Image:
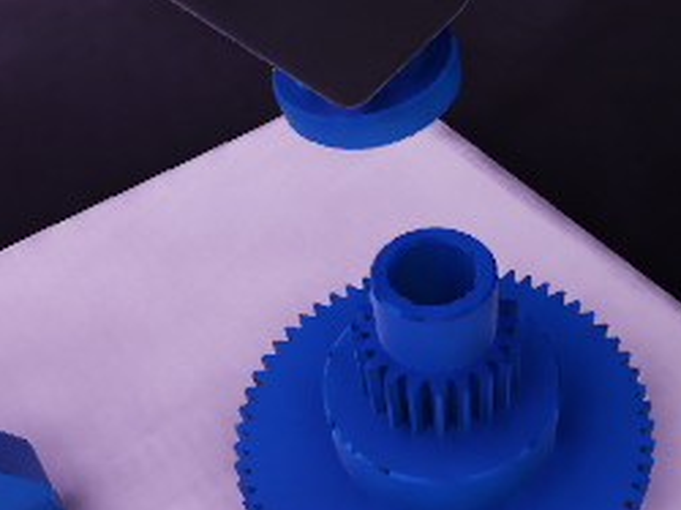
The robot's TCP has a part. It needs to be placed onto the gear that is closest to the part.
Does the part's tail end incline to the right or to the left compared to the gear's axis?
left
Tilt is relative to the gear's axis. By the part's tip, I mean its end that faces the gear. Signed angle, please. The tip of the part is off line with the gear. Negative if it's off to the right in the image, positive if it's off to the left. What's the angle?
-8°
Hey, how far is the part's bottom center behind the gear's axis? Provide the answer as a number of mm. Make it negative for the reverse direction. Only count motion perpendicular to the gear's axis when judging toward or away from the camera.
-8.5
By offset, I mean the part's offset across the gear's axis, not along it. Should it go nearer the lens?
No
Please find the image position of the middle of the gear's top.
[433, 270]
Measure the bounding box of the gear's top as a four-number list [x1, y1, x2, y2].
[368, 224, 497, 320]
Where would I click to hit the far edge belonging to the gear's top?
[428, 224]
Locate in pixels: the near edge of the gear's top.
[439, 320]
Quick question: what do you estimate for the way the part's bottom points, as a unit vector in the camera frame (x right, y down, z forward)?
[0.13, 0.56, 0.82]
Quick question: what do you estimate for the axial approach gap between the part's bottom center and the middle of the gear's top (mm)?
31.1
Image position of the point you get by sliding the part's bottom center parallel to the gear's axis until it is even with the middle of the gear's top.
[402, 330]
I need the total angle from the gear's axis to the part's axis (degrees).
8
